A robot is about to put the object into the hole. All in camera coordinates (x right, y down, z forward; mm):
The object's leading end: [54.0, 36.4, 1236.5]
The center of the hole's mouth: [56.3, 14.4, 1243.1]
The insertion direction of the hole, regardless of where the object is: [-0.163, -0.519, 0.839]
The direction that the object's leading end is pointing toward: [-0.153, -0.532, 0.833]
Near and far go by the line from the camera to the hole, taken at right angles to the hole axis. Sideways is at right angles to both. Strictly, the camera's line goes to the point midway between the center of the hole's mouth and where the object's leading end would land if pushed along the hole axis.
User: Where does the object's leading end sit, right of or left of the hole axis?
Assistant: Left
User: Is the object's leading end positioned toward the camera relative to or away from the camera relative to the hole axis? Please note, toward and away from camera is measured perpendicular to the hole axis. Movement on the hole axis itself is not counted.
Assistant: Away
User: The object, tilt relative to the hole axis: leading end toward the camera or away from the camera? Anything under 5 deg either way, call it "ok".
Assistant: ok
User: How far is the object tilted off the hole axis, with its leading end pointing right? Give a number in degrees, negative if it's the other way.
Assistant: 1
